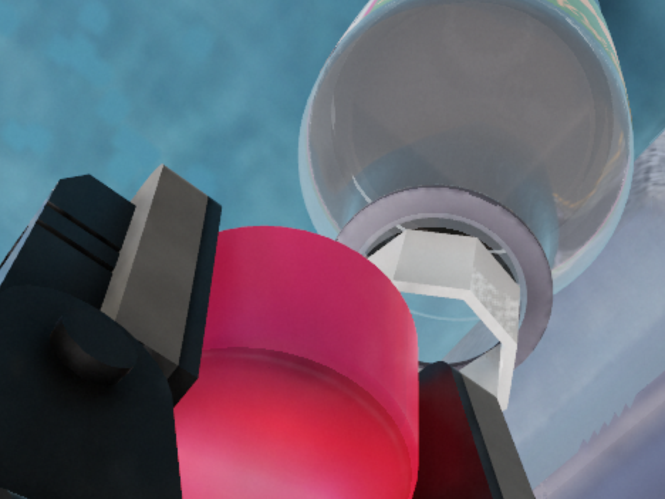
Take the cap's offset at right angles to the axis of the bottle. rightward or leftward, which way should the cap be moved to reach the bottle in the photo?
rightward

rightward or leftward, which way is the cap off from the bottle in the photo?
leftward

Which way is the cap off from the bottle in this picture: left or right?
left

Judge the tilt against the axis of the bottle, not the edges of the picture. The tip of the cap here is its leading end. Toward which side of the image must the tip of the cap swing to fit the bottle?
Right

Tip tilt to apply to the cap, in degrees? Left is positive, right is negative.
-8°

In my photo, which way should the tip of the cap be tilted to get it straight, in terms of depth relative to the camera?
Away from the camera

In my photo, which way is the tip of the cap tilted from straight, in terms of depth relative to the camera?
Toward the camera

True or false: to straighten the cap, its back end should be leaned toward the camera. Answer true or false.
true

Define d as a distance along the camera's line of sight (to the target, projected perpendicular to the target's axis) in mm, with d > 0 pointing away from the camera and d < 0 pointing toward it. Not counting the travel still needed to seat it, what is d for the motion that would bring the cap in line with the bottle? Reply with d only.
10.4

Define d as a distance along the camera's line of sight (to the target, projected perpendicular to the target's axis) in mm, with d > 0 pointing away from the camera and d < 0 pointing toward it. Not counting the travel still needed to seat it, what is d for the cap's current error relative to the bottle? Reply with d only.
-10.4

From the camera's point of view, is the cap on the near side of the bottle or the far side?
The near side.
